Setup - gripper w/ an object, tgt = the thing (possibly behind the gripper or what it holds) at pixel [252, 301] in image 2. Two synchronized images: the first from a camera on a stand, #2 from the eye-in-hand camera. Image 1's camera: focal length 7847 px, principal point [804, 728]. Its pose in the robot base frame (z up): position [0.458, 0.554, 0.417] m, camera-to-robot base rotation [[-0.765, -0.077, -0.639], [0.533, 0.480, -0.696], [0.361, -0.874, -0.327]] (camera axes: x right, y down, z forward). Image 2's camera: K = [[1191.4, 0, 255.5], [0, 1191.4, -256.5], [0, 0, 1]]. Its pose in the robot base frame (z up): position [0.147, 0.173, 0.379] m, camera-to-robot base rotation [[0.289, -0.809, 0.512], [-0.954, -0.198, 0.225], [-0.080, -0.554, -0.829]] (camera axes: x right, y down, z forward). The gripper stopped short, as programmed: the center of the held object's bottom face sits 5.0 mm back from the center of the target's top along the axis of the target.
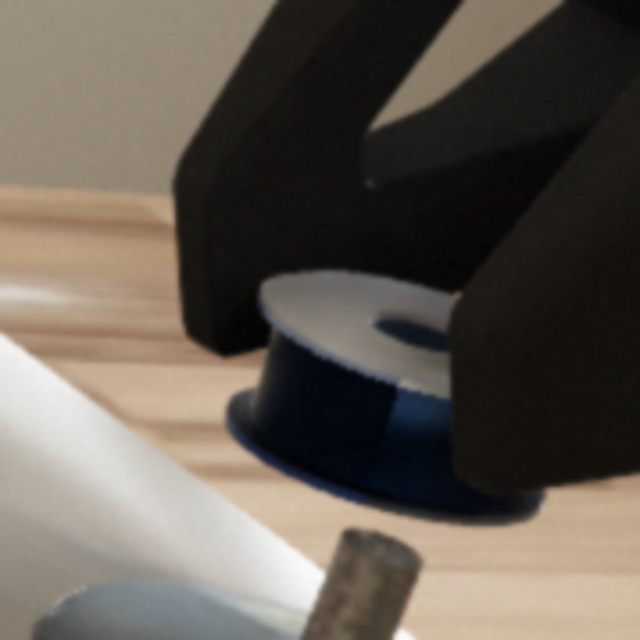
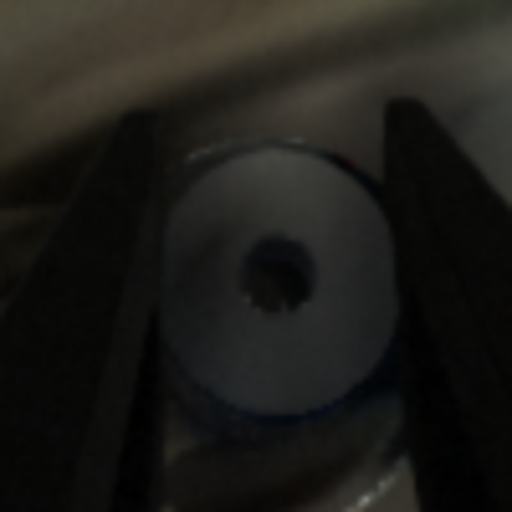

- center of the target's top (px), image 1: [383, 548]
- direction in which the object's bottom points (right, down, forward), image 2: [0.00, 0.58, 0.81]

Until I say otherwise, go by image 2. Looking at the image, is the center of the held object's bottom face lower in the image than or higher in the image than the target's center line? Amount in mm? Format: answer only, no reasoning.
0 mm
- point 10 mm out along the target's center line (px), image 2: [243, 282]
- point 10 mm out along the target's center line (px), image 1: [437, 409]

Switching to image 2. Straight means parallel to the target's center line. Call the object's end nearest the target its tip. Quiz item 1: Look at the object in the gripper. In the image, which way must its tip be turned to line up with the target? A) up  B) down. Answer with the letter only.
A

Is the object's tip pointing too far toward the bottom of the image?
Yes
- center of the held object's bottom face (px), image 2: [276, 295]
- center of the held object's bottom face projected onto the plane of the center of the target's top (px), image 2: [280, 304]
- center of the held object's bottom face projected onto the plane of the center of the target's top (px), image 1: [356, 529]
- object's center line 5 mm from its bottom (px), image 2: [277, 283]
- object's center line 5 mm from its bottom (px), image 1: [405, 387]
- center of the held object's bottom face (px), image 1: [383, 459]
